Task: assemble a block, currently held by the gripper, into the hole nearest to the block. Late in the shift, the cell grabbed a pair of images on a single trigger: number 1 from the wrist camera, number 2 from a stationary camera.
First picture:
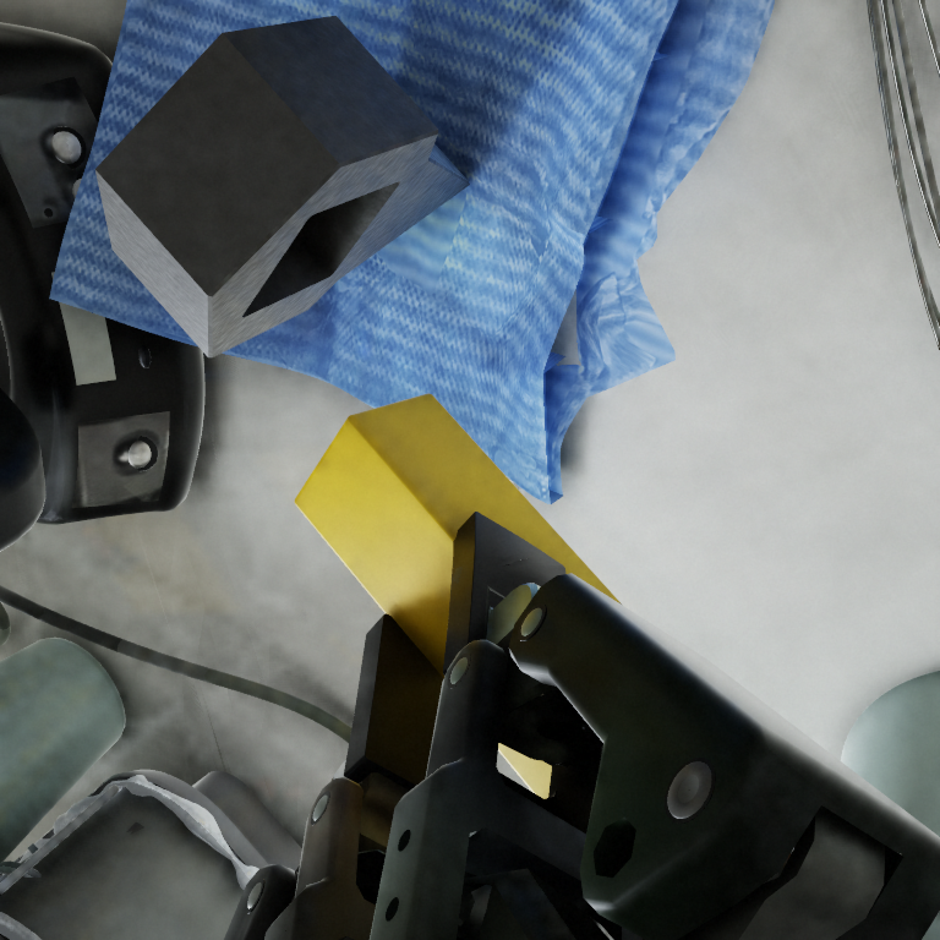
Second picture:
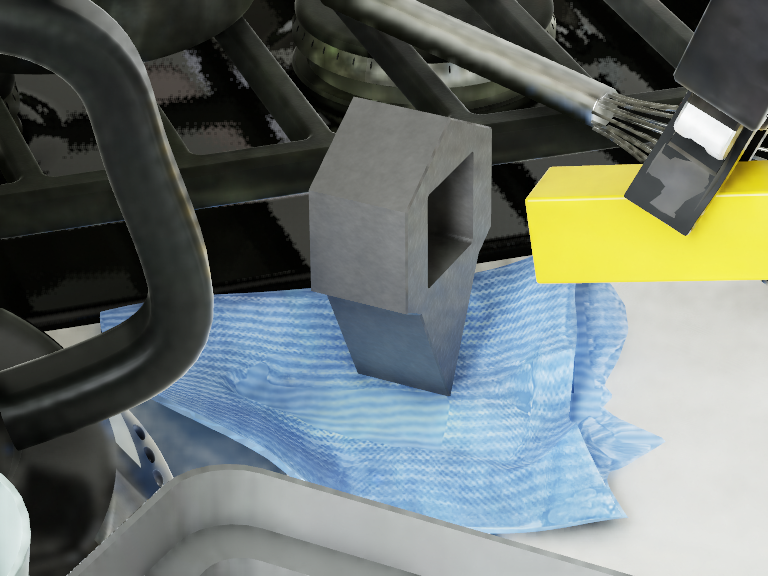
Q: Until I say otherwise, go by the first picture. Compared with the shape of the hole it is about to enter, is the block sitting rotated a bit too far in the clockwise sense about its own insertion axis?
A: Yes
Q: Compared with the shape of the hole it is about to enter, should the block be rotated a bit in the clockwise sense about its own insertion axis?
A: No
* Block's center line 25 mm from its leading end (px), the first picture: x=437, y=532
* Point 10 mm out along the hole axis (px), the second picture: x=480, y=226
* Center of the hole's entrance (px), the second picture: x=450, y=219
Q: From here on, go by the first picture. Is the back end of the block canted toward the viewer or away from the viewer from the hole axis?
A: Toward
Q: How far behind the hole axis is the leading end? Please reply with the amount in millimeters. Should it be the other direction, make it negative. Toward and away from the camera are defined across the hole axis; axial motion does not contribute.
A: -1
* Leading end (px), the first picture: x=361, y=445
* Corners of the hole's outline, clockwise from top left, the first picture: x=310, y=216, x=402, y=180, x=331, y=275, x=240, y=319
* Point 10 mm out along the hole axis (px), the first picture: x=353, y=284
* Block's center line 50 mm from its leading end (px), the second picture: x=709, y=221
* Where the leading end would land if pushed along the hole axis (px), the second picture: x=428, y=198
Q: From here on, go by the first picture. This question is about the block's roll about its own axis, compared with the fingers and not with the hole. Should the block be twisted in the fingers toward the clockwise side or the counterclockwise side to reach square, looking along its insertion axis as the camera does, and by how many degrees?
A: the clockwise side, 8 degrees
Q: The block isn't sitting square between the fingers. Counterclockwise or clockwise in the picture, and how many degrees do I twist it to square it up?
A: Clockwise, 8°
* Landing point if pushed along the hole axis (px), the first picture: x=245, y=315
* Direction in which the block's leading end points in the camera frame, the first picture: [-0.64, -0.72, 0.26]
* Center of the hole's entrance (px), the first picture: x=322, y=249
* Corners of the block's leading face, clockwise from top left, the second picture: x=548, y=165, x=560, y=250, x=535, y=285, x=523, y=198
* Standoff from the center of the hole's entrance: 37 mm
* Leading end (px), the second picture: x=542, y=225
